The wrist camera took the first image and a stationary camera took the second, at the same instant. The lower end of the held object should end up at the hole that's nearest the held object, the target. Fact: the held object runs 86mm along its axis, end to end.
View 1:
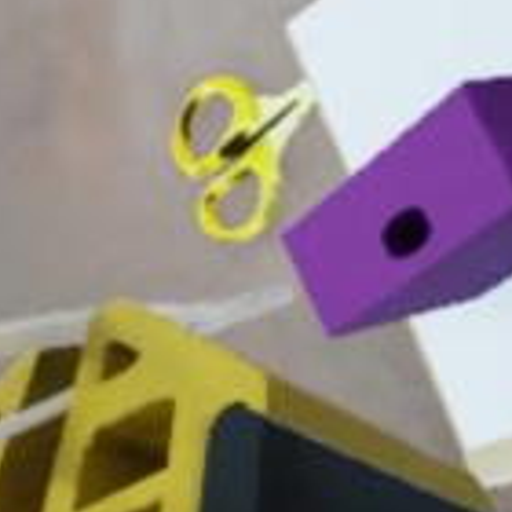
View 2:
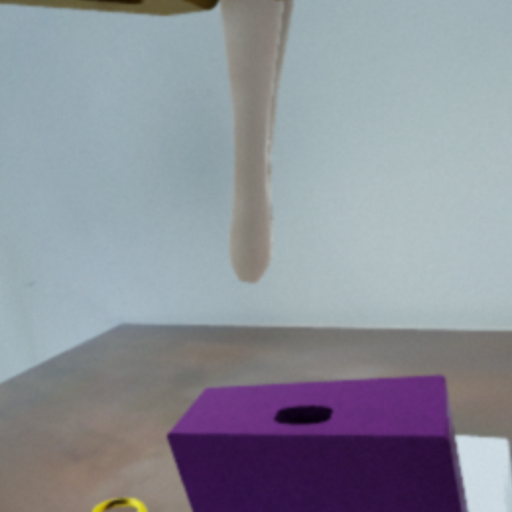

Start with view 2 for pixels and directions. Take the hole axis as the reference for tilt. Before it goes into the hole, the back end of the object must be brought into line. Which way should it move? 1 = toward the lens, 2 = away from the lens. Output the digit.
2

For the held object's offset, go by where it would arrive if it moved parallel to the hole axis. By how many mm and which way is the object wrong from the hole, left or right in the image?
3 mm left

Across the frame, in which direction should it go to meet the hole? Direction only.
right

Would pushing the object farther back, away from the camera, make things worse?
No

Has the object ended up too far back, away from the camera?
No

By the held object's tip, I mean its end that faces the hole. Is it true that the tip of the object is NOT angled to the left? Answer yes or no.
no
